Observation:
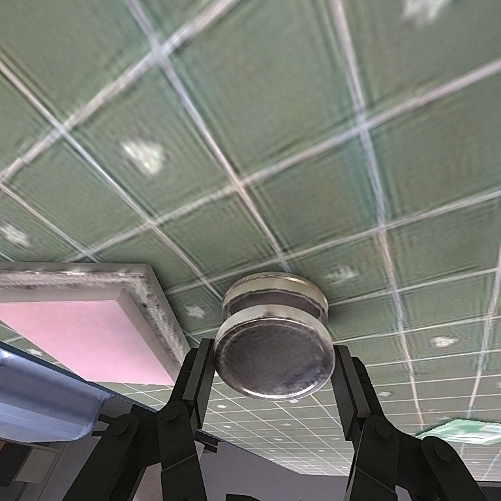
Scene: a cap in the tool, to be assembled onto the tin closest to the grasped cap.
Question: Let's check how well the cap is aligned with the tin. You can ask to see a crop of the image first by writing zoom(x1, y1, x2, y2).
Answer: zoom(160, 210, 360, 410)
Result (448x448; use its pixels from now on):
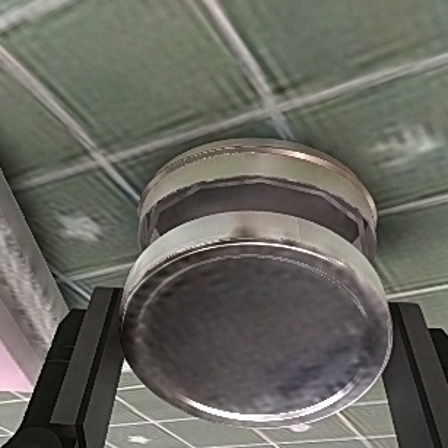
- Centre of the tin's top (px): (254,250)
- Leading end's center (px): (252,314)
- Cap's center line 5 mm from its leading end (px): (252,330)
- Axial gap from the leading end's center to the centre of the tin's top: 15 mm
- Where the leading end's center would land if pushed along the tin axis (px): (252,260)
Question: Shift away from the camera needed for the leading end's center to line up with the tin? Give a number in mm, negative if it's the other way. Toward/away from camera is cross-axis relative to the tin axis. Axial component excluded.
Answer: -5
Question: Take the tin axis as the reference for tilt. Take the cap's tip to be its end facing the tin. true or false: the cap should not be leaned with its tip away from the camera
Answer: true
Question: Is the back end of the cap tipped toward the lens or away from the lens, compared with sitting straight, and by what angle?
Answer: Toward the lens, 16.4°
